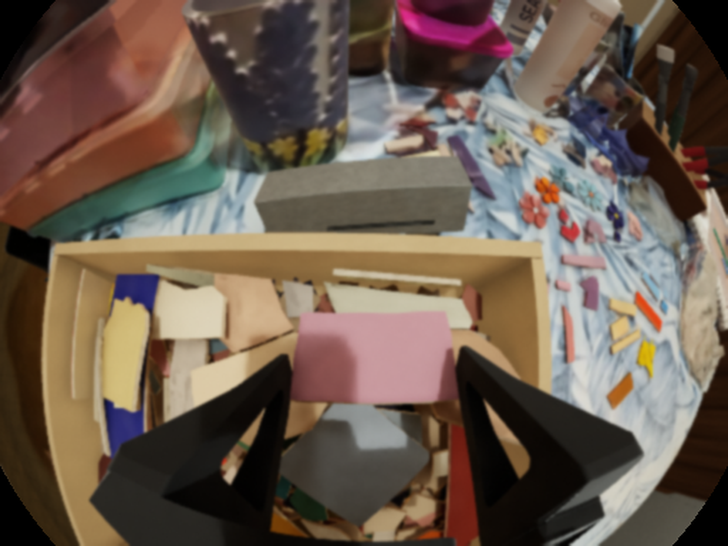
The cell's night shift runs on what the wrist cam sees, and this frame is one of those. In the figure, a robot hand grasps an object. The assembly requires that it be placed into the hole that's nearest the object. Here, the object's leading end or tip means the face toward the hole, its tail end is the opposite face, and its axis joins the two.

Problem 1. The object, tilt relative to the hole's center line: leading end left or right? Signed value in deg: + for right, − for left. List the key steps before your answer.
Leading end at [373, 313]
30 mm back along its center line: [373, 375]
If it were straight, that would be at [373, 375]
The difference has a component of 0.2 px right
At about 2.4 px/mm, that's 0.2 / 2.4 = 0.1 mm
Its tail end leans asin(0.1 / 30) = 0° that way
Answer: 0

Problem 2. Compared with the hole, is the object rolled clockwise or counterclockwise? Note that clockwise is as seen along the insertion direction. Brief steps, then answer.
Across its leading end, its midline runs from [301, 313] to [444, 311]
Matched to the hole, that would run from [302, 316] to [445, 309]
So it's rolled about 4° clockwise
Answer: clockwise

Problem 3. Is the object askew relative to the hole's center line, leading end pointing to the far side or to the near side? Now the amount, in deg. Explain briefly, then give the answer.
Leading end at [373, 313]
30 mm back along its center line: [373, 375]
If it were straight, that would be at [373, 375]
The difference has a component of 0.4 px to the far side
At about 0.72 px/mm, that's 0.4 / 0.72 = 0.6 mm
Its tail end leans asin(0.6 / 30) = 1° that way, so its leading end points to the near side
Answer: near side, 1°

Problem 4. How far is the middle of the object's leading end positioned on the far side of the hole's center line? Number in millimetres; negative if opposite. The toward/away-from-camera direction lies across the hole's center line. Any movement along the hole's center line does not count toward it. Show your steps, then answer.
Leading end at [373, 313], hole at [380, 225]
Gap along the axis ≈ 69.2 mm
Pushed straight in, it lands at [372, 216]
Its miss has a component of 8.9 px to the near side
Scale that way ≈ 1.19 px/mm
Offset = 8.9 / 1.19 = 7.5 mm
Answer: -7.5

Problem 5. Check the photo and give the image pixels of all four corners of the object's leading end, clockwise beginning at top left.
[301, 312], [445, 309], [444, 313], [302, 315]

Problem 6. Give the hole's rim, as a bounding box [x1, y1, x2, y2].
[325, 220, 434, 231]

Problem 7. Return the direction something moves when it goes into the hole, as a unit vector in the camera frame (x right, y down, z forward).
[0.01, -0.78, 0.62]

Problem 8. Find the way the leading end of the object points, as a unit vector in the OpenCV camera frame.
[0.01, -0.79, 0.61]

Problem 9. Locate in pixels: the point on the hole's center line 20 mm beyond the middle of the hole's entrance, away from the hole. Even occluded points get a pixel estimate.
[381, 247]
